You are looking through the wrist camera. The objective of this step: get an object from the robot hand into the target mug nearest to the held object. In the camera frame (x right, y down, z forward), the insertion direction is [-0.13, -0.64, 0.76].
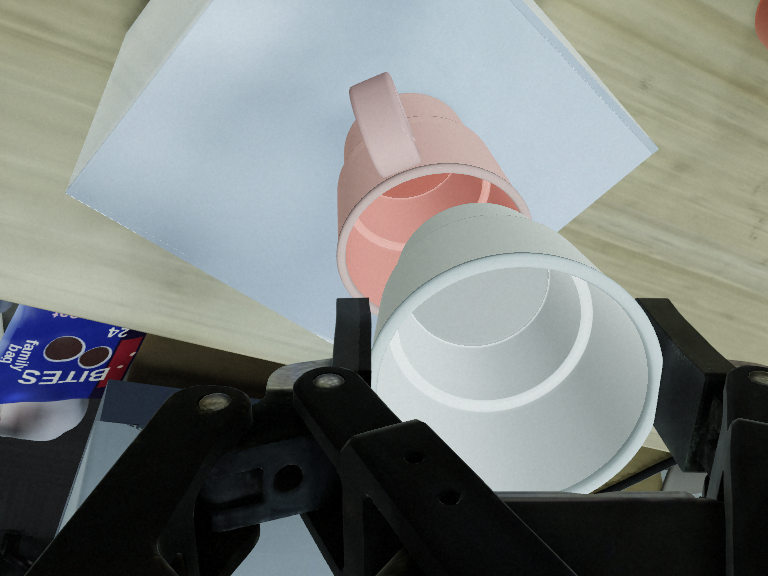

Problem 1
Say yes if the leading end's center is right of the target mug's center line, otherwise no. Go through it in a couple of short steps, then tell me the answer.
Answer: Leading end at (475, 278), target mug at (436, 253)
Gap along the axis ≈ 17.3 mm
Pushed straight in, it lands at (462, 243)
Its miss has a component of 28.1 px right
Scale that way ≈ 3.23 px/mm
Offset = 28.1 / 3.23 = 8.7 mm
Answer: Yes

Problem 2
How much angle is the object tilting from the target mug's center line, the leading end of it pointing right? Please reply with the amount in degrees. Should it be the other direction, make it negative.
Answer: +1

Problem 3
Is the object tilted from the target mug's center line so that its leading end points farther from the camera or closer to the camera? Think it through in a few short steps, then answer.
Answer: Leading end at (475, 278)
50 mm back along its center line: (501, 359)
If it were straight, that would be at (521, 410)
The difference has a component of 45.0 px closer to the camera
At about 2.74 px/mm, that's 45.0 / 2.74 = 16.4 mm
Its rear end leans asin(16.4 / 50) = 19° that way, so its leading end points farther from the camera
Answer: Farther

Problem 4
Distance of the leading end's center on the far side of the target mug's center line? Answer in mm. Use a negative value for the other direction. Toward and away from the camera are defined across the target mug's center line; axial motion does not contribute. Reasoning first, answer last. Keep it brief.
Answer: Leading end at (475, 278), target mug at (436, 253)
Gap along the axis ≈ 17.3 mm
Pushed straight in, it lands at (462, 243)
Its miss has a component of 1.2 px closer to the camera
Scale that way ≈ 2.49 px/mm
Offset = 1.2 / 2.49 = 0.5 mm
Answer: -0.5

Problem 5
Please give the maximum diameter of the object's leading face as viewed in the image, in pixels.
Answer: 161 px

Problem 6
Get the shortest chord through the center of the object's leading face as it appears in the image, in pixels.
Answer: 146 px

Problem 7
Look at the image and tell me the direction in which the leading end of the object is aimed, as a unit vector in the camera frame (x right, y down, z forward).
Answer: [0.00, -0.38, 0.92]

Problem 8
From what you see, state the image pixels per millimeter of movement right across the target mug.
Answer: 3.2

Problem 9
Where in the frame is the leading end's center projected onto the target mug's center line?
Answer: (447, 289)
